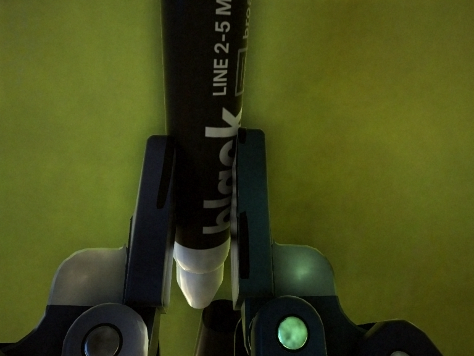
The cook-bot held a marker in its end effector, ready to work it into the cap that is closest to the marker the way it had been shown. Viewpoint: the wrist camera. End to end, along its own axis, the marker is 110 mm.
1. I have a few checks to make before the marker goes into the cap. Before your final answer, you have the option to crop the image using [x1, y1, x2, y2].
[60, 116, 300, 356]
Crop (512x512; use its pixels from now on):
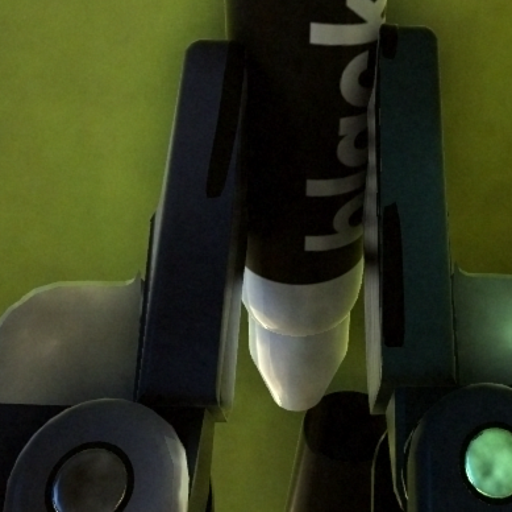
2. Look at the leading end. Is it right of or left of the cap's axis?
Left
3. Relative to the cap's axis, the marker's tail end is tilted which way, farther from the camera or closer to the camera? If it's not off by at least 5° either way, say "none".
Closer
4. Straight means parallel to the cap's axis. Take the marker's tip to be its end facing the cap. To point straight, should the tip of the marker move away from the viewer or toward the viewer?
toward
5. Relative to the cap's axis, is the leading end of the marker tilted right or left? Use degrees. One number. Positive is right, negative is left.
2
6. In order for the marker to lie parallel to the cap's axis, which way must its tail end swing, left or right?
Right
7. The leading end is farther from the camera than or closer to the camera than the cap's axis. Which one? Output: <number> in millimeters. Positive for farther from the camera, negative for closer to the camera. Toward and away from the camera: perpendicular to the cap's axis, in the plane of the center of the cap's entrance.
1.1
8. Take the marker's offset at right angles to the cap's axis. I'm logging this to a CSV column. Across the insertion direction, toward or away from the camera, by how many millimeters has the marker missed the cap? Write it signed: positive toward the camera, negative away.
-1.1
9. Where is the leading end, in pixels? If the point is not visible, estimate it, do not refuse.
[297, 389]
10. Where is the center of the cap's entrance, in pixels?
[351, 426]
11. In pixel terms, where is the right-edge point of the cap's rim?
[397, 430]
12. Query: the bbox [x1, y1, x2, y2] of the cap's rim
[304, 392, 397, 464]
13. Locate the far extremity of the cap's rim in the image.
[353, 392]
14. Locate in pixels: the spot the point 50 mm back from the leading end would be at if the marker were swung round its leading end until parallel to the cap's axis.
[326, 78]
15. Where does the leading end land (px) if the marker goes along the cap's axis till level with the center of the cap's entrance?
[295, 415]
